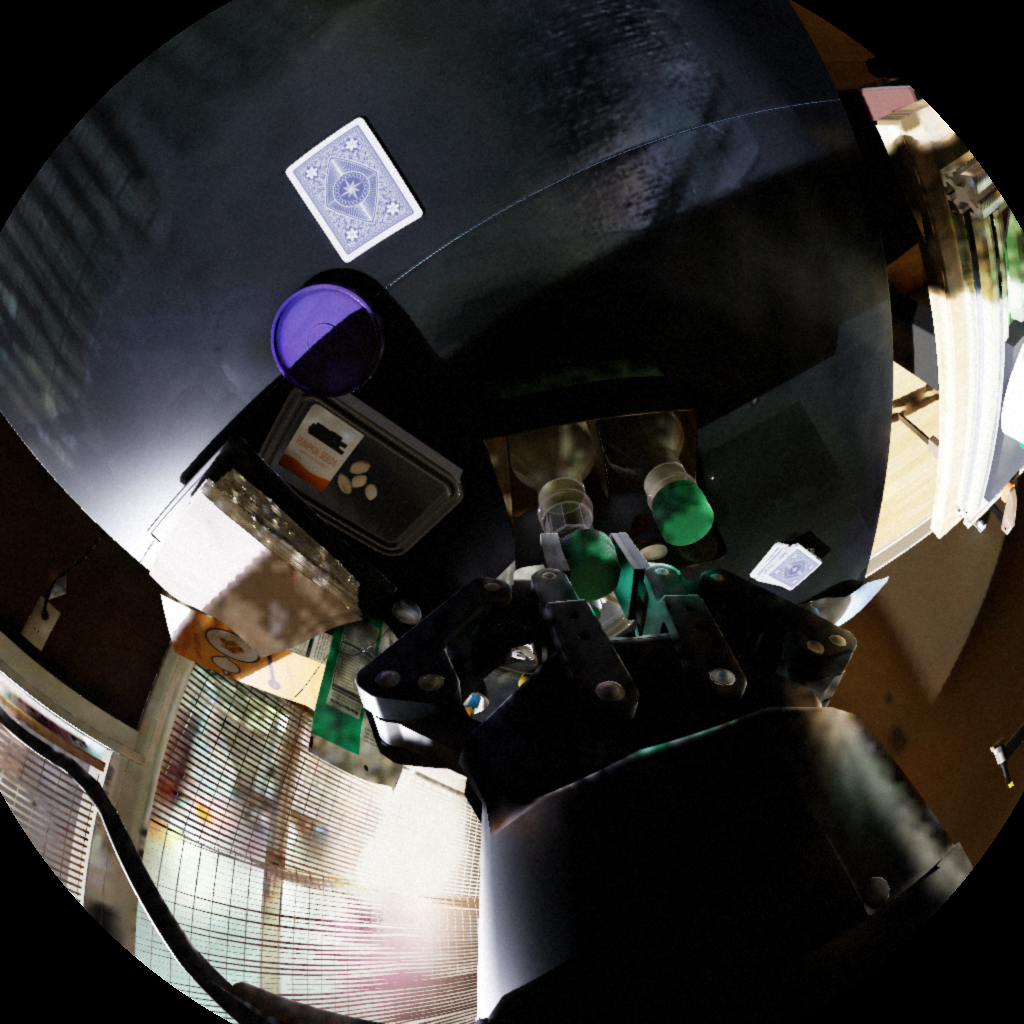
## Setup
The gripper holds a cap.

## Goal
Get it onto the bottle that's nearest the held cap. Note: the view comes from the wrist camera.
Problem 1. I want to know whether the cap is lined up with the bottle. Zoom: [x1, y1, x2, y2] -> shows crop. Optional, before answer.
[530, 490, 660, 620]
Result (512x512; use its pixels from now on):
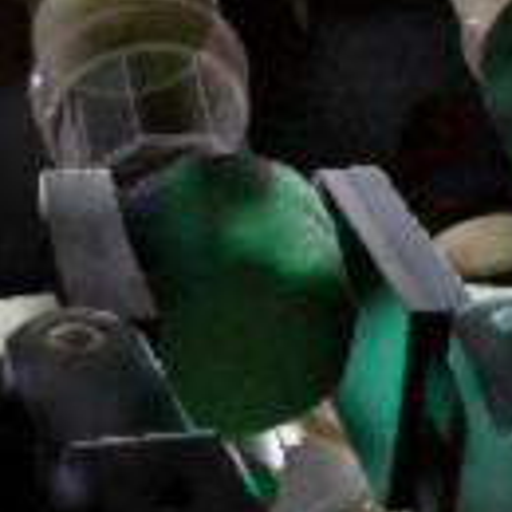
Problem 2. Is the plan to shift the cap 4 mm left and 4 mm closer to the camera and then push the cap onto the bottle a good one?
Not yet. Tilt the cap's tail end 7° farther from the camera, pivoting on its leading end. Then make that move, and slide it straight on.
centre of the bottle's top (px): (163, 201)
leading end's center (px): (214, 245)
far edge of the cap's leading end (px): (230, 326)
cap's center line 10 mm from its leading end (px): (228, 307)
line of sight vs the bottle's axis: 46°
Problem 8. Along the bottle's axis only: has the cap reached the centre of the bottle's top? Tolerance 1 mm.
no
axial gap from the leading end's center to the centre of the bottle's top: 5 mm
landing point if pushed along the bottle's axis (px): (207, 214)
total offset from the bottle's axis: 6 mm
